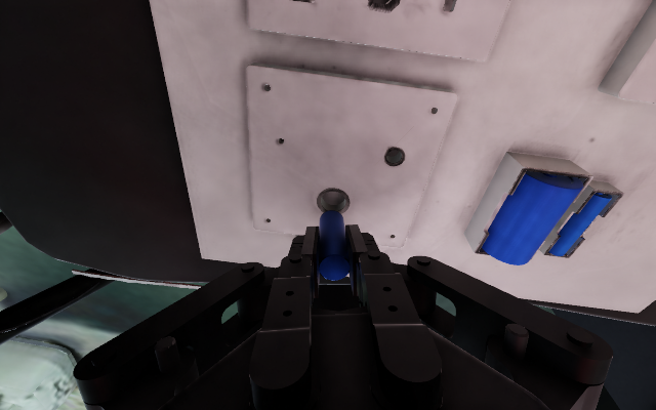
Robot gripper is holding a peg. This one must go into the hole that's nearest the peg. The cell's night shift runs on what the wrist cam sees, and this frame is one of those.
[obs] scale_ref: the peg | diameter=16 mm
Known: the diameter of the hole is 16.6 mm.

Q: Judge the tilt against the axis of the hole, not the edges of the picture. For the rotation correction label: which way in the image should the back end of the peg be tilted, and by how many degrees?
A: Left, 3.8°
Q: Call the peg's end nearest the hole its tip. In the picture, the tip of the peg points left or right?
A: left
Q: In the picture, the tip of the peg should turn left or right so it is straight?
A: right
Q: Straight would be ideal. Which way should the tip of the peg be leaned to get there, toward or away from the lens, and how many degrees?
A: Toward the lens, 9.8°
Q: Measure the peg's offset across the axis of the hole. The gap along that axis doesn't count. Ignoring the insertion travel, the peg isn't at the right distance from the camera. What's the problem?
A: It's too far from the camera.
